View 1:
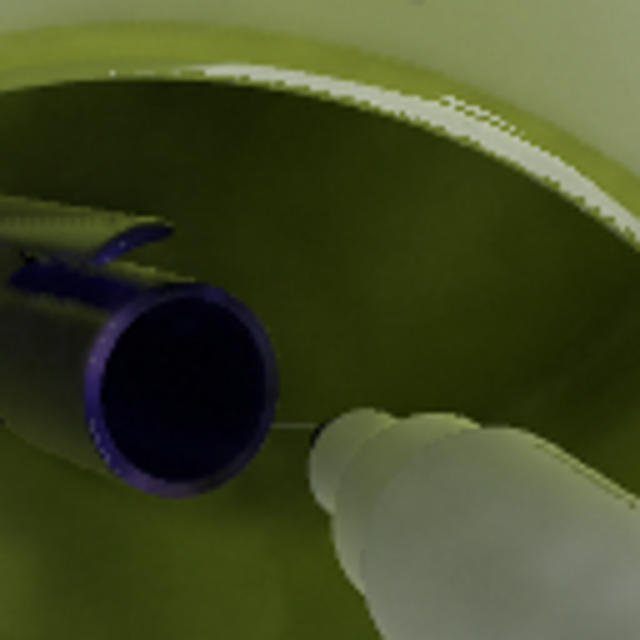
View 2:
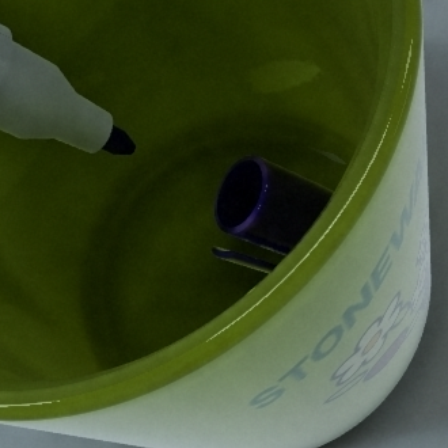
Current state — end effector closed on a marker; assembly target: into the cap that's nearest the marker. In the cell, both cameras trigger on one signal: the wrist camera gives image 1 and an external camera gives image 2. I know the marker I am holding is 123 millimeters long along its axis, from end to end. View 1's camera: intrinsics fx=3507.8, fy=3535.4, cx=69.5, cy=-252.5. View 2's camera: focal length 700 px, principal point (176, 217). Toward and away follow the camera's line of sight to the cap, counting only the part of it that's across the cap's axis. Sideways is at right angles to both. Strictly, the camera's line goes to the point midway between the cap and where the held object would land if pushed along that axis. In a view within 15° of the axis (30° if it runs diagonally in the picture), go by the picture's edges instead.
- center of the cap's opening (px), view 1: (184, 390)
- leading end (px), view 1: (323, 437)
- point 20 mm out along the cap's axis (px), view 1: (305, 430)
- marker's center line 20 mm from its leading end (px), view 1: (431, 516)
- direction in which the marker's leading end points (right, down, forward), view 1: [-0.26, -0.05, 0.96]
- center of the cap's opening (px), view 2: (239, 193)
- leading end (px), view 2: (134, 150)
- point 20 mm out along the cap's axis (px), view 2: (148, 156)
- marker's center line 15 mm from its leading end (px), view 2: (60, 113)
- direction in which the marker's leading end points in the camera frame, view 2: [0.73, 0.32, 0.61]
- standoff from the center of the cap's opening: 23 mm
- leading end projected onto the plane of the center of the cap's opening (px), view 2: (239, 194)
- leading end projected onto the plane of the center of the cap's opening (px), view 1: (182, 390)
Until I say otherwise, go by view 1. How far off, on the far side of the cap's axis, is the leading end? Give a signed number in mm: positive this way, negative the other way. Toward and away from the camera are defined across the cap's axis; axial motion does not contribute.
0
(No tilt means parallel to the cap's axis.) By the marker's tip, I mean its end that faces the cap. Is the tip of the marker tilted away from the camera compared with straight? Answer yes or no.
yes
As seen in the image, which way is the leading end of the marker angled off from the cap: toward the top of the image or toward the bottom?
top
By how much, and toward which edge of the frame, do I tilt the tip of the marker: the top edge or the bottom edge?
7° toward the bottom edge
